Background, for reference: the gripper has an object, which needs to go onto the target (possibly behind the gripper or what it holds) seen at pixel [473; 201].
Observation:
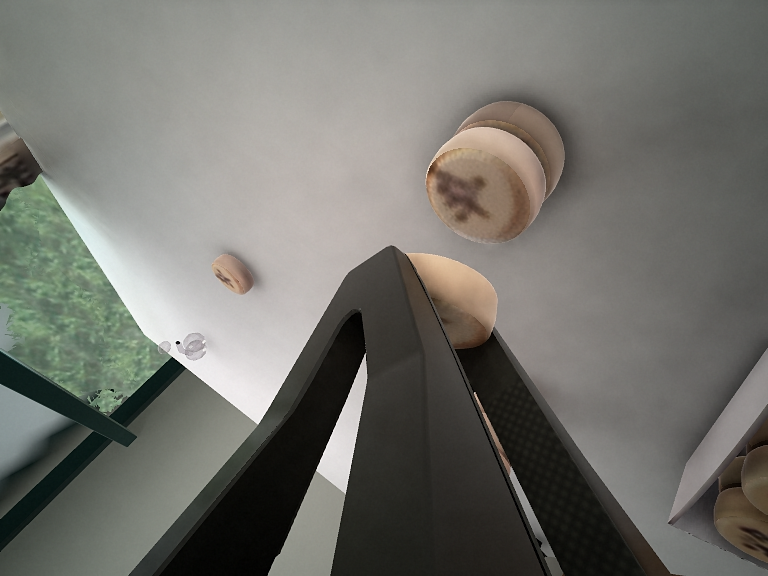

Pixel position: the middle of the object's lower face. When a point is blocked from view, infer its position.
(437, 284)
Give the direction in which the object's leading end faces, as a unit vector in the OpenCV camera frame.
[0.30, -0.86, 0.42]
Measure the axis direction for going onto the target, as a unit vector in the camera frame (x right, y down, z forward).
[0.54, -0.67, 0.51]
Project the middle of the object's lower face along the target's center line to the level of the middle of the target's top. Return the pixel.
(475, 231)
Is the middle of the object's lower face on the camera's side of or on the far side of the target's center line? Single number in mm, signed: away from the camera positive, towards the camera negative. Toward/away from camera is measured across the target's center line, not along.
7.4
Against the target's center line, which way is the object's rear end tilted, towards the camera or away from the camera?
Away
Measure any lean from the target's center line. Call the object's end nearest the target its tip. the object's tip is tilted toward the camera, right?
yes
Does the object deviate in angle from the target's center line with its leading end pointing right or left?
Left
